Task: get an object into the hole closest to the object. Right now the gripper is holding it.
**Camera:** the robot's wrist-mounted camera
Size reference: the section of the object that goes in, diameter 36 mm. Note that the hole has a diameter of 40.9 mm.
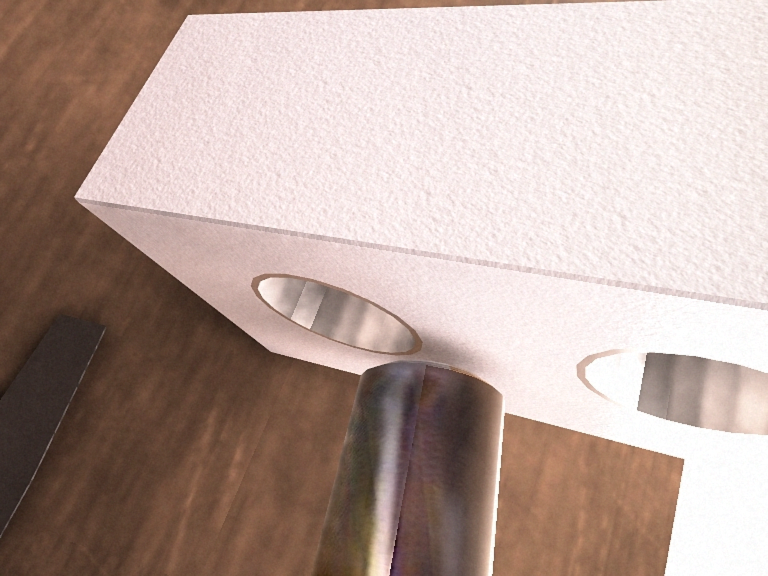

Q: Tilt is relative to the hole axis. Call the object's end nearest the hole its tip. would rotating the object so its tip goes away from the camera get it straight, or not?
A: no
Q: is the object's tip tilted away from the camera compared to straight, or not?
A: yes
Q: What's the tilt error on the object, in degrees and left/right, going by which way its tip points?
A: 7° left
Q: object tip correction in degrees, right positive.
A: 7
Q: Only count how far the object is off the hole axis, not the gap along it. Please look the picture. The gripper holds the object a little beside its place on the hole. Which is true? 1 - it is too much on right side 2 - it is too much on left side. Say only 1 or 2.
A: 1
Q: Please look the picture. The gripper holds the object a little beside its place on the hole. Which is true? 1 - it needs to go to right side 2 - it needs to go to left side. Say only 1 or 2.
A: 2
